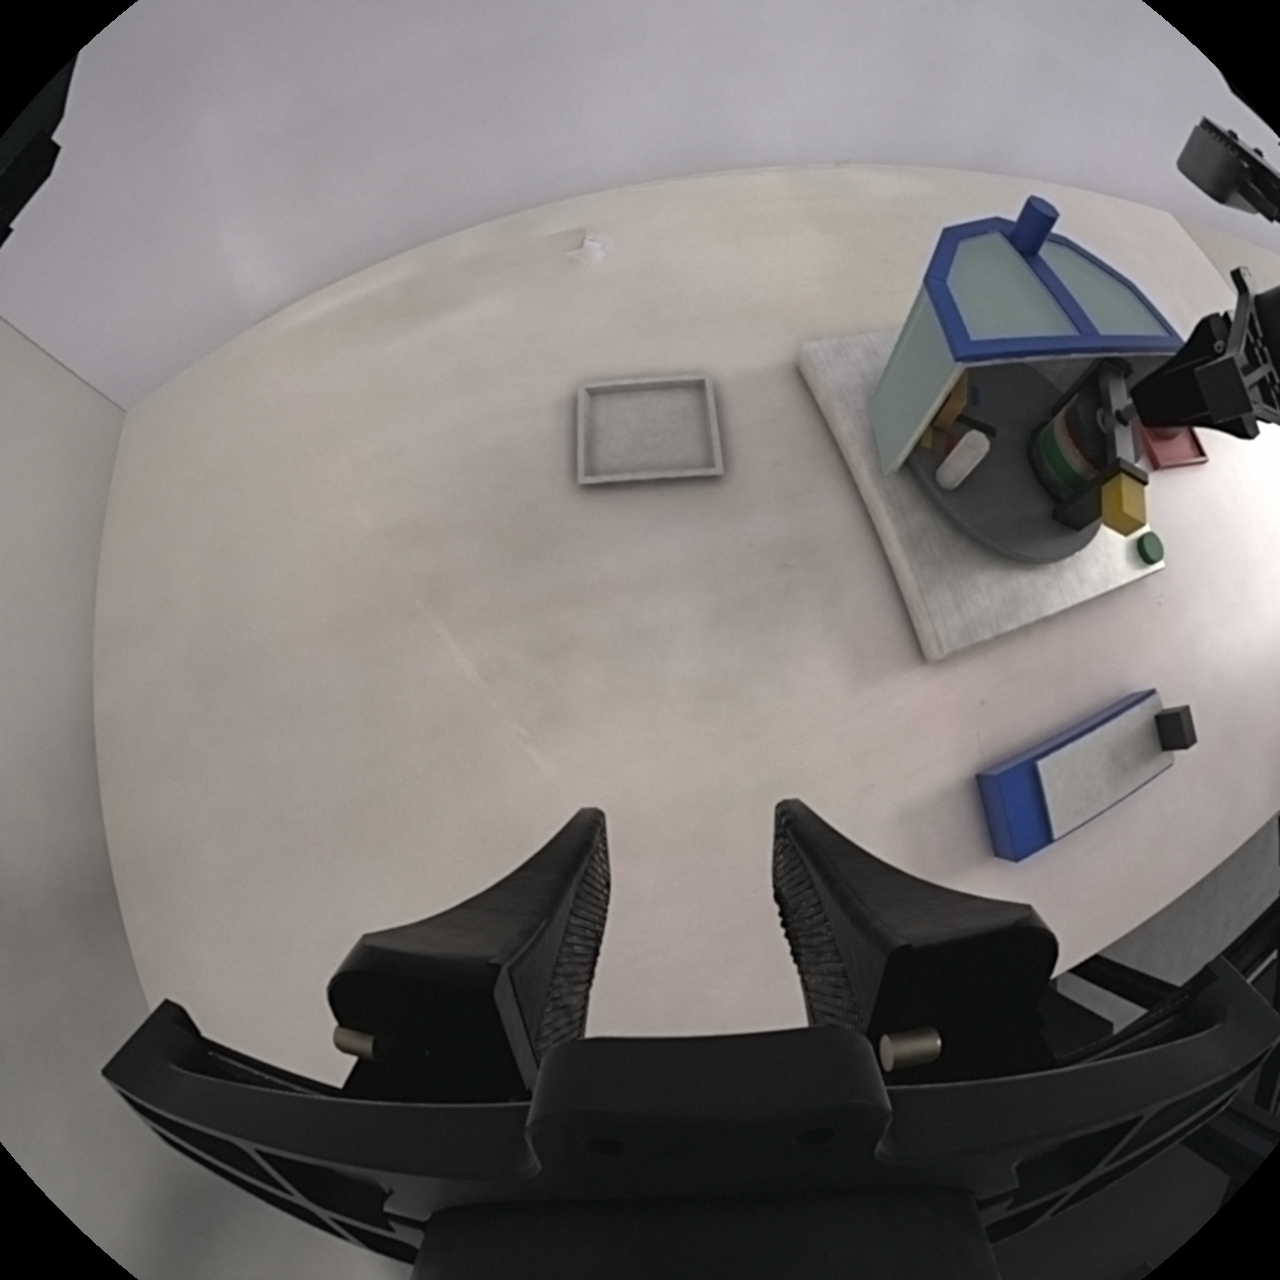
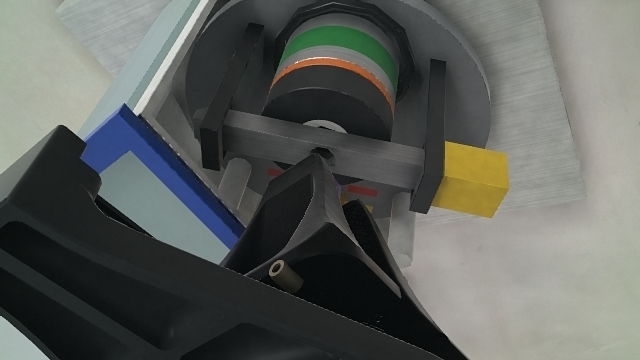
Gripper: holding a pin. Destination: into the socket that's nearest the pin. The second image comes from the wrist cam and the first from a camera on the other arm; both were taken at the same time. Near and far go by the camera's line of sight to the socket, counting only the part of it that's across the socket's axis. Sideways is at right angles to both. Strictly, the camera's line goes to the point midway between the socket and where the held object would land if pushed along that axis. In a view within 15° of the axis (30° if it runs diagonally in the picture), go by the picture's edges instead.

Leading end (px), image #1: (1124, 416)
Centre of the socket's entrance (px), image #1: (1121, 417)
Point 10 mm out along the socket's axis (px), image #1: (1131, 408)
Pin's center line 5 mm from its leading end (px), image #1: (1130, 412)
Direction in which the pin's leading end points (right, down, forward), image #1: [-0.03, 0.11, 0.99]
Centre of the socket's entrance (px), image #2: (321, 158)
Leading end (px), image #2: (320, 162)
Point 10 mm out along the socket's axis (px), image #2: (316, 177)
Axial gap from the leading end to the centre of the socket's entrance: 2.3 mm
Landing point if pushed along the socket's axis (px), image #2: (321, 157)
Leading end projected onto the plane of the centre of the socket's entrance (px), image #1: (1122, 418)

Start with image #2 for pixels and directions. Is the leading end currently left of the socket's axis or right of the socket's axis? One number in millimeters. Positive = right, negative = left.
0.1

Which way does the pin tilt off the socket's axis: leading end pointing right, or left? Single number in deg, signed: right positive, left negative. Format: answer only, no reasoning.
-3

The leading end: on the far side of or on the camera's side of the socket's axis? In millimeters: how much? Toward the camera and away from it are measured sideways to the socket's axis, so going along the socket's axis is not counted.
Camera's side, 0.2 mm
